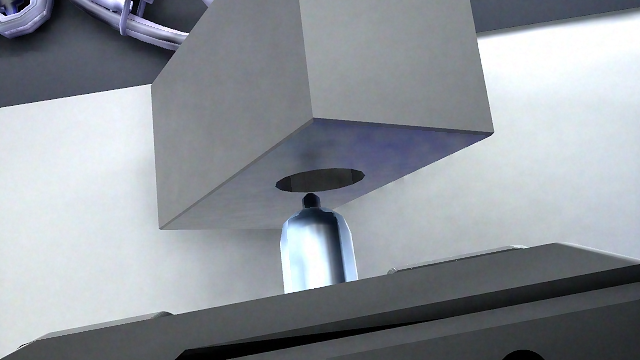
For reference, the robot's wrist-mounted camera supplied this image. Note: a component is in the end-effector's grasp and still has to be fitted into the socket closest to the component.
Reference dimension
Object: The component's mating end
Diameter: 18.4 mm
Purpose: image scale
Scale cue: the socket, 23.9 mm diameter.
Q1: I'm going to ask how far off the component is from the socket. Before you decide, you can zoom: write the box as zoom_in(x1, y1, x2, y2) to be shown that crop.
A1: zoom_in(200, 120, 390, 310)
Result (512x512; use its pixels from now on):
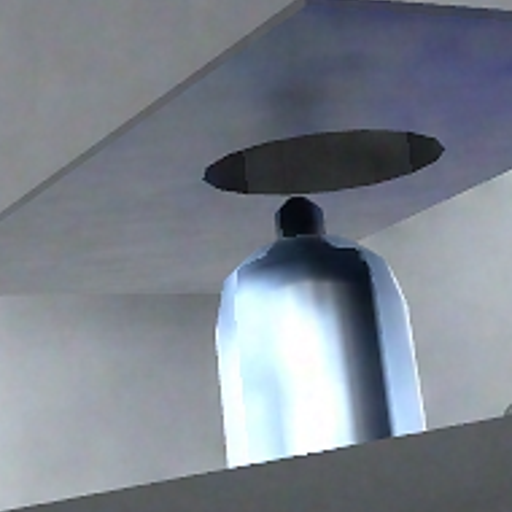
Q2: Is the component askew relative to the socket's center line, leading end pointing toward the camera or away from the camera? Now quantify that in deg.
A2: away, 10°
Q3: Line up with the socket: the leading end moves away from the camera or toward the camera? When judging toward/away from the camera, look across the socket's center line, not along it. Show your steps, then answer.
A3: Leading end at (296, 199), socket at (323, 164)
Gap along the axis ≈ 3.8 mm
Pushed straight in, it lands at (292, 162)
Its miss has a component of 5.5 px toward the camera
Scale that way ≈ 2.49 px/mm
Offset = 5.5 / 2.49 = 2.2 mm
So: away
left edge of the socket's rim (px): (202, 178)
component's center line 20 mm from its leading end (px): (320, 395)
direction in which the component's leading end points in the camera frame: [-0.12, -0.90, 0.42]
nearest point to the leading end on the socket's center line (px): (328, 201)
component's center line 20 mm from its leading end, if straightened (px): (319, 403)
